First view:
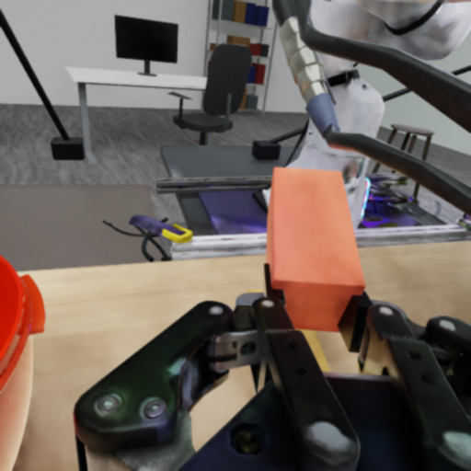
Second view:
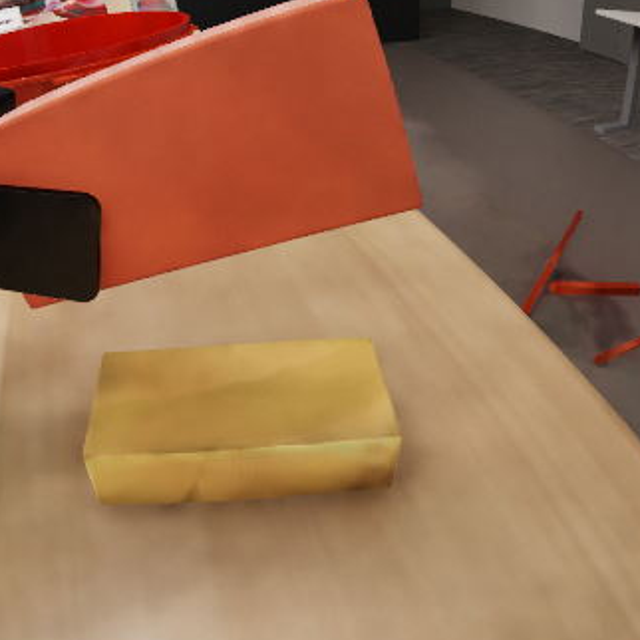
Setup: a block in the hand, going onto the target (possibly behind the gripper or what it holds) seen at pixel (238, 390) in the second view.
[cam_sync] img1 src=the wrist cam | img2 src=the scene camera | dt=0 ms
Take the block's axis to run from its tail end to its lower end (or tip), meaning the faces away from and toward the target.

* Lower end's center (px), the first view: (299,266)
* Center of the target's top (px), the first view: (284,327)
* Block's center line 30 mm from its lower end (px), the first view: (309,226)
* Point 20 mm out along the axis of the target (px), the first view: (290,301)
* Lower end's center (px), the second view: (222,223)
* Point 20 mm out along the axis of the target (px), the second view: (233,324)
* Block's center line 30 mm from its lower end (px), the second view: (165,84)
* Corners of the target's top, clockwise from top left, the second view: (102,350), (372,333), (404,437), (78,456)
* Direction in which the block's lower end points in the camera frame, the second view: [0.35, 0.80, 0.48]
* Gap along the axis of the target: 45 mm
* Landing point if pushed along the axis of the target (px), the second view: (236,391)
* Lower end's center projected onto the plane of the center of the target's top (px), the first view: (284,327)
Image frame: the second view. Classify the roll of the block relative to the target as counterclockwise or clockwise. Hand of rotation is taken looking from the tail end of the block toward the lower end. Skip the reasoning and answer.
Clockwise
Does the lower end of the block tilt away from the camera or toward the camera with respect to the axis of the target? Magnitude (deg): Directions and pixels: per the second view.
Toward, 7°
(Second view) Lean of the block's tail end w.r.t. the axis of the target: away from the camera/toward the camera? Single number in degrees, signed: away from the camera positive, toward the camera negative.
7
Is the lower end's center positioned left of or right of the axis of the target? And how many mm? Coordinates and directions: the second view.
0 mm
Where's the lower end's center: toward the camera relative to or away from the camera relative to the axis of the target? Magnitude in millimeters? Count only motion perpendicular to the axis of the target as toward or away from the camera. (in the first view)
0 mm
